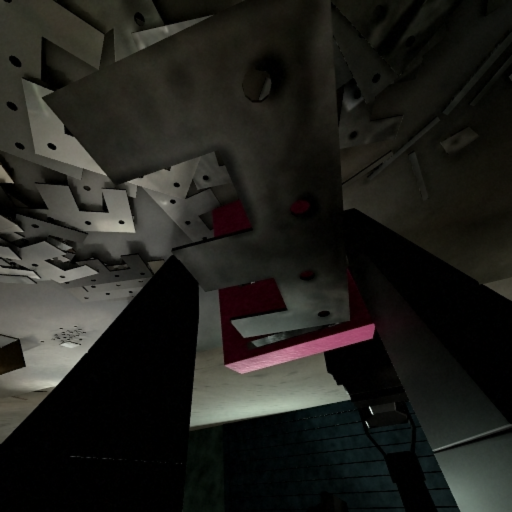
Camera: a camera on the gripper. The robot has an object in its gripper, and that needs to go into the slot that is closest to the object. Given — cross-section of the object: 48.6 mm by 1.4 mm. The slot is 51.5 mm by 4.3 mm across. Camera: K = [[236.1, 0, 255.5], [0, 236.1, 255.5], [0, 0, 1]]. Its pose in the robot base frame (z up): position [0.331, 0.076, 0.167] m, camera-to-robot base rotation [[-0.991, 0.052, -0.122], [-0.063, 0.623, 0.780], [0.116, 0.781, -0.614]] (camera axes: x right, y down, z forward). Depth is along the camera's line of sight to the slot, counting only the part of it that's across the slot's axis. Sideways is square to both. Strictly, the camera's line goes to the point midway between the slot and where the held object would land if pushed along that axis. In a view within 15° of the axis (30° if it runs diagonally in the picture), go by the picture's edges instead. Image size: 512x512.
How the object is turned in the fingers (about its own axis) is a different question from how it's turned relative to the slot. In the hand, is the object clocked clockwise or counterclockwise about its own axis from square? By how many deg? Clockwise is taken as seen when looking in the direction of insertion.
0°
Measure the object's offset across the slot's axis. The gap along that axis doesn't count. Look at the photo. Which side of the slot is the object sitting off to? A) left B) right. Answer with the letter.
B
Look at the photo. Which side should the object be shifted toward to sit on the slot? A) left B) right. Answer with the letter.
A
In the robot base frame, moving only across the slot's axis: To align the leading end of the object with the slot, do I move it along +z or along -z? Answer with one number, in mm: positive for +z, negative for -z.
-7
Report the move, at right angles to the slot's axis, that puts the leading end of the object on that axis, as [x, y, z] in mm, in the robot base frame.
[3.6, 1.5, -7.1]
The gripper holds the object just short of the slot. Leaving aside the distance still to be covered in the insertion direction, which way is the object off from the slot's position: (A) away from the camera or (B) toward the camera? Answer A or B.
B
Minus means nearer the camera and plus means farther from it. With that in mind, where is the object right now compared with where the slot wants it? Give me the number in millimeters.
-8 mm
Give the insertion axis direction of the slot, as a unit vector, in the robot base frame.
[-0.38, 0.93, 0.00]
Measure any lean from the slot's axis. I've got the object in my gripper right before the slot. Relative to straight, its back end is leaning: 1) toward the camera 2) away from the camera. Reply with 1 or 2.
2
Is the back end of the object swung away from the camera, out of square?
Yes
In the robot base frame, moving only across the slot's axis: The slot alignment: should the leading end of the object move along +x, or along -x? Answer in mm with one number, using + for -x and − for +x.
-4
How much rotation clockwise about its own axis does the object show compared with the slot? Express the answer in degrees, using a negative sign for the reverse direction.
7
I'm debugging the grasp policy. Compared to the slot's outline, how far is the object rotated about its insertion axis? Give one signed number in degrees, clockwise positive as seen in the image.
7°
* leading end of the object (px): (294, 328)
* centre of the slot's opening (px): (293, 333)
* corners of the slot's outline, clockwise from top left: (250, 341), (337, 316), (340, 323), (251, 349)
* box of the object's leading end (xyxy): [243, 317, 350, 337]
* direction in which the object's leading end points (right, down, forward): [0.31, 0.65, 0.70]
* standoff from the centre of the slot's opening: 27 mm
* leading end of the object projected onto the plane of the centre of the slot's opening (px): (303, 344)
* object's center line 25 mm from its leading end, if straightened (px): (281, 306)
